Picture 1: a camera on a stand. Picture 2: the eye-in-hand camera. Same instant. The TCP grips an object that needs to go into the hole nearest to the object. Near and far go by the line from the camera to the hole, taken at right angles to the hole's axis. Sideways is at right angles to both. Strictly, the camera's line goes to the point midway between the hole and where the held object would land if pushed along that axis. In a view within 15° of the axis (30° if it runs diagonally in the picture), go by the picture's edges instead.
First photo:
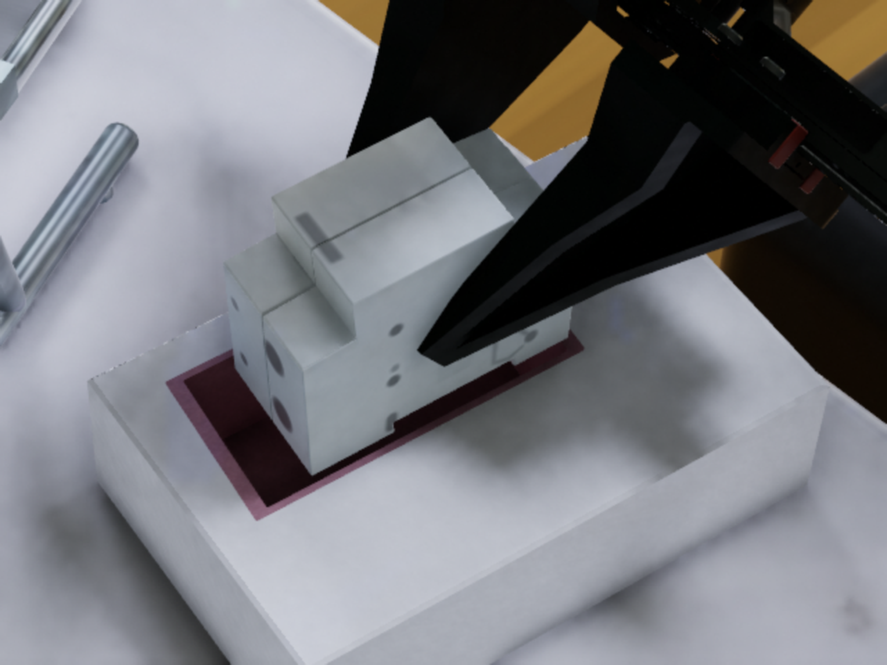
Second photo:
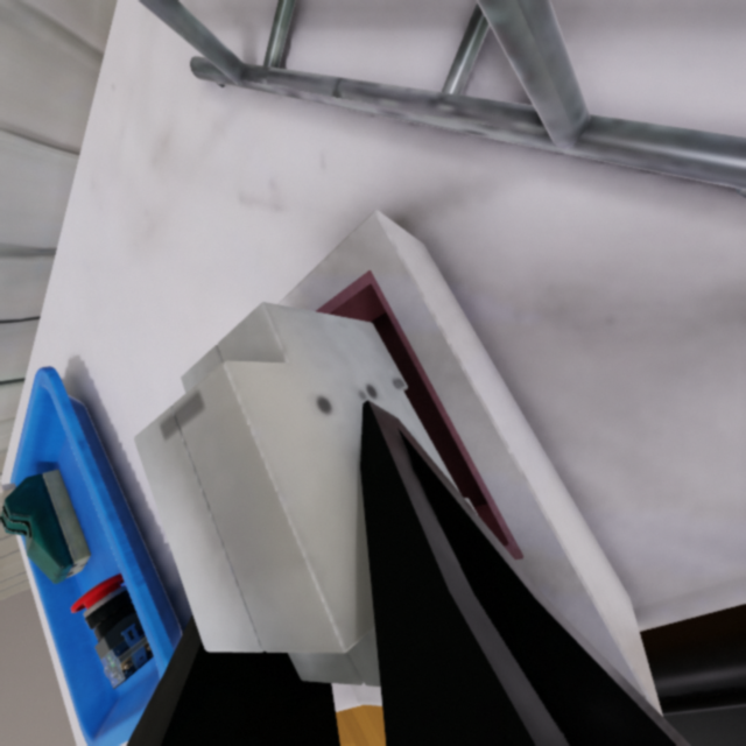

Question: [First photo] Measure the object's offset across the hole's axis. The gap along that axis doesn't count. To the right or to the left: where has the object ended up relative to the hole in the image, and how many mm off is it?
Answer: To the right, 5.5 mm

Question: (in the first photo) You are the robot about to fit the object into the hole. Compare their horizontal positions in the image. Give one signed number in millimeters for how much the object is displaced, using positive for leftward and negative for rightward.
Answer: -5.5 mm

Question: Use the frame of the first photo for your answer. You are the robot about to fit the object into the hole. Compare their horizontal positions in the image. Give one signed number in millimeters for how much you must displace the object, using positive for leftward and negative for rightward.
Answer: +5.5 mm

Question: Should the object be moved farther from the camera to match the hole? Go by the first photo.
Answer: No

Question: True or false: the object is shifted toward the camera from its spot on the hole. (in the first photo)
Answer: False

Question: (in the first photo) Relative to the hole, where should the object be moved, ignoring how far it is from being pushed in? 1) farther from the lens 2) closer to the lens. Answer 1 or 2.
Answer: 2
